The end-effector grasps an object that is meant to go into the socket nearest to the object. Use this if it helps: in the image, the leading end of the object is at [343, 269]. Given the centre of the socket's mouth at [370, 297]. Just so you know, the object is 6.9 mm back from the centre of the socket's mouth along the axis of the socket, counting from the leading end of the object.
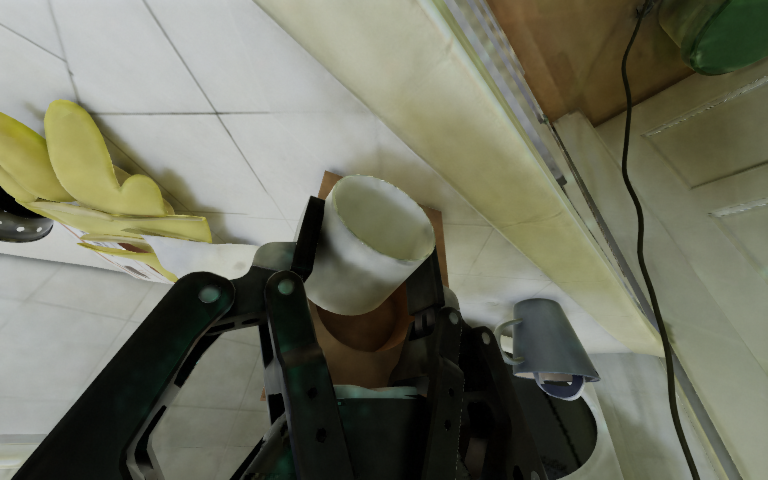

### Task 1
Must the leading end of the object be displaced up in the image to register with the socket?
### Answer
No
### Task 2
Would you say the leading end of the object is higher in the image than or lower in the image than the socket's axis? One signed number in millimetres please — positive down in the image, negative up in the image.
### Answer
-12.6
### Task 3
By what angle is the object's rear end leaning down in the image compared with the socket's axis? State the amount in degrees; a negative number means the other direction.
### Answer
-7
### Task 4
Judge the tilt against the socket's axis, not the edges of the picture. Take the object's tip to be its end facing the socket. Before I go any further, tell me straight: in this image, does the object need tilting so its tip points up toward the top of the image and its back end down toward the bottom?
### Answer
Yes
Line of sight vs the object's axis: 36°
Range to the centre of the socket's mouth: 15.1 cm
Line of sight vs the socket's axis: 26°
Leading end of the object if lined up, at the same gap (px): [374, 294]
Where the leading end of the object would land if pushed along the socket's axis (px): [341, 273]
